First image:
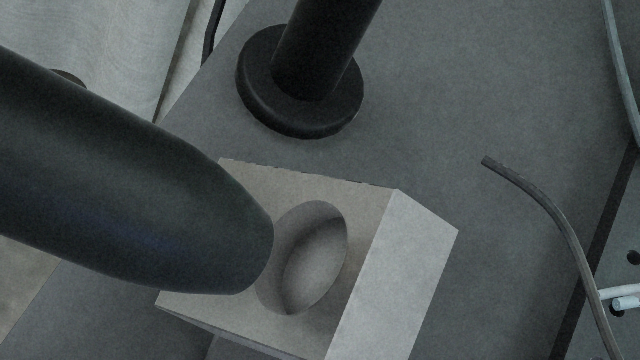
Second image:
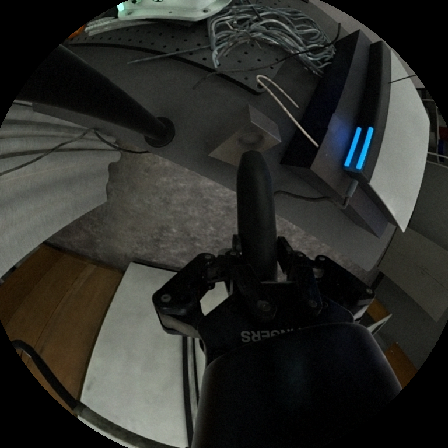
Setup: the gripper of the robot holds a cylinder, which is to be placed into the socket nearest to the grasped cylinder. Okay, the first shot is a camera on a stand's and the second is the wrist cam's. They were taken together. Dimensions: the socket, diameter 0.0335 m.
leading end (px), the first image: (245,252)
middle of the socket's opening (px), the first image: (299,256)
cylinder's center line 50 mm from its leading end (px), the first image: (91,182)
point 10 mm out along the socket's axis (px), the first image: (274,242)
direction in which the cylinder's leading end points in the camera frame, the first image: [0.70, 0.37, 0.61]
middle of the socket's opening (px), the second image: (250,142)
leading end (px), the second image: (251,155)
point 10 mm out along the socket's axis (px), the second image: (251,149)
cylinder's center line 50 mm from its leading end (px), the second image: (255,197)
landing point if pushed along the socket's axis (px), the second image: (250,146)
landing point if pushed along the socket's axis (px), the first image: (278,270)

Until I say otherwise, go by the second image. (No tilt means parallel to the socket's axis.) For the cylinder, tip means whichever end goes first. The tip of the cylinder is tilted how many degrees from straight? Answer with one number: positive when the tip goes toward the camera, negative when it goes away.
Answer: +4°

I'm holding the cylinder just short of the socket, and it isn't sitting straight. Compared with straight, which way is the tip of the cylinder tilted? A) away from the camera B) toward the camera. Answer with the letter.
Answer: B

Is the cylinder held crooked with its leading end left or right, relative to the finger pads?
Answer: left

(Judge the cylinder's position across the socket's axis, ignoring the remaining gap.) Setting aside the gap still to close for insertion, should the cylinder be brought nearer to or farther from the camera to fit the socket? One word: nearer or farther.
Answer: nearer

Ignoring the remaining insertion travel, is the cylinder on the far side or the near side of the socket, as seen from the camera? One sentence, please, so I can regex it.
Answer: It is on the far side.

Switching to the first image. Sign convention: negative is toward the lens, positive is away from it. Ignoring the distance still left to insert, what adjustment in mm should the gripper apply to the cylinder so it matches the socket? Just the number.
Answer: -4.8

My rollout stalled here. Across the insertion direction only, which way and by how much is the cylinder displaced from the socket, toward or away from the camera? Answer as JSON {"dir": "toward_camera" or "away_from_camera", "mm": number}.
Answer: {"dir": "away_from_camera", "mm": 4.8}
